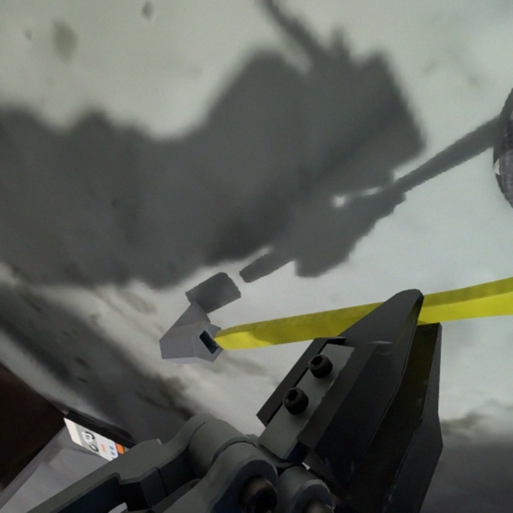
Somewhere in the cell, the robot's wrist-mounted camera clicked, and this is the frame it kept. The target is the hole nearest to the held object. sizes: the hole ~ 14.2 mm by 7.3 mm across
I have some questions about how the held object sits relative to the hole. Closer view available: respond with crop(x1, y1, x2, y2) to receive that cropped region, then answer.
crop(170, 270, 280, 380)
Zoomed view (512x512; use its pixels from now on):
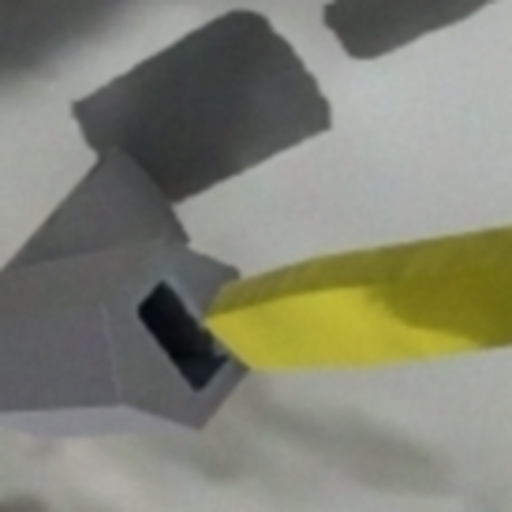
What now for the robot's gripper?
Turn the held object 9 degrees clockwise, as seen from its tail end. Then guide it straight in.
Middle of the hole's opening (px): x=183, y=333
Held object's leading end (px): x=235, y=327
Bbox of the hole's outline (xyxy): [133, 271, 231, 396]
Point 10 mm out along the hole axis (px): x=229, y=327
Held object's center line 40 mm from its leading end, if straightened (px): x=467, y=299
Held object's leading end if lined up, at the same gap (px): x=235, y=327
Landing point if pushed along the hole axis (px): x=184, y=333
